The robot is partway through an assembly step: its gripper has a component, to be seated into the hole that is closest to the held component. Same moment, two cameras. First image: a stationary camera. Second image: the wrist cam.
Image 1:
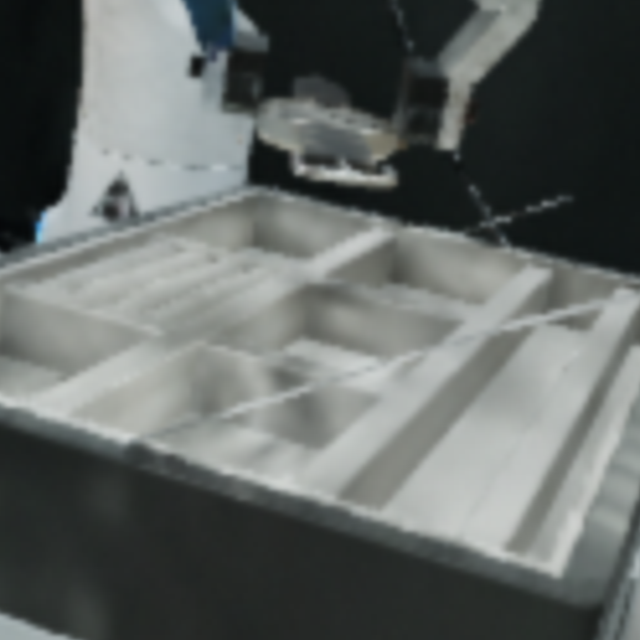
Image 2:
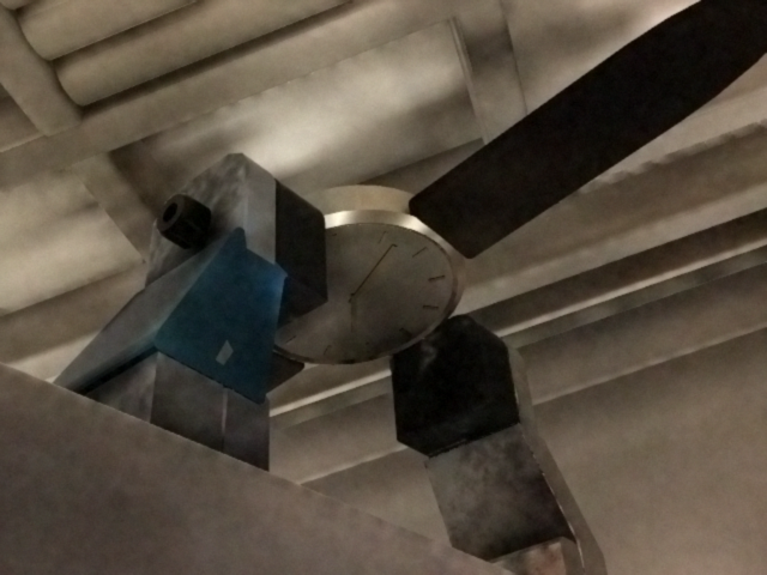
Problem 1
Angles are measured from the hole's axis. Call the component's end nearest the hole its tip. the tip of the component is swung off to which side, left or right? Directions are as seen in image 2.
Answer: right

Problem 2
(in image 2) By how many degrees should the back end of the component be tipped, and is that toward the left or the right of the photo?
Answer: 2°, toward the right.

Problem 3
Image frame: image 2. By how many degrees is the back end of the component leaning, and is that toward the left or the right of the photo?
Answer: 2°, toward the left.

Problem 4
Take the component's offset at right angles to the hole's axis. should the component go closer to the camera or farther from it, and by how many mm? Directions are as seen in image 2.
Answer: farther from the camera, 16 mm

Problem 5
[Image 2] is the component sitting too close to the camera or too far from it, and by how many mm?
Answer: too close to the camera, 16 mm
